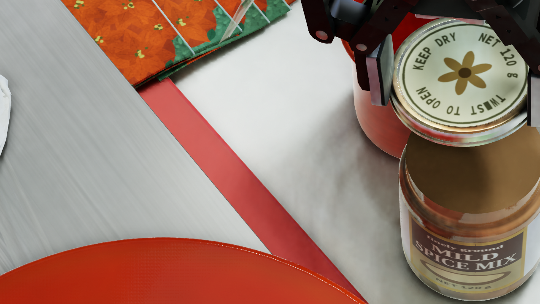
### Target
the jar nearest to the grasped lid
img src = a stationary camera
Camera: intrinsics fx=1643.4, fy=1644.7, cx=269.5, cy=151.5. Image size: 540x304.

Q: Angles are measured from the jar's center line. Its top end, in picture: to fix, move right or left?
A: right

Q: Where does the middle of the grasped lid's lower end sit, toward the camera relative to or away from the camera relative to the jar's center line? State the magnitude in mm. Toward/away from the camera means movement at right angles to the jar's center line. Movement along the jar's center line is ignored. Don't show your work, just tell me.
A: away, 20.0 mm

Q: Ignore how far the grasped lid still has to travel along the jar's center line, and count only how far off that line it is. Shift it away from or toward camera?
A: Toward

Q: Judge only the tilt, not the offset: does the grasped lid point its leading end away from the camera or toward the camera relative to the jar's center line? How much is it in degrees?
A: toward, 2 deg

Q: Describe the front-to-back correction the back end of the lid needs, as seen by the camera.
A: Leaning toward the camera

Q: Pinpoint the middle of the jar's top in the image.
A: (474, 153)

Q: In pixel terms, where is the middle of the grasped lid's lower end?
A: (465, 83)

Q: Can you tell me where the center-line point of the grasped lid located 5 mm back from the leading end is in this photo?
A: (465, 76)

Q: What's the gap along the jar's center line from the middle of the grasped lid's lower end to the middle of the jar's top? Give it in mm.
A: 31.0 mm

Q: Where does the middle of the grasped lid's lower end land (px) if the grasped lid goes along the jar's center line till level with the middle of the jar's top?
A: (465, 119)
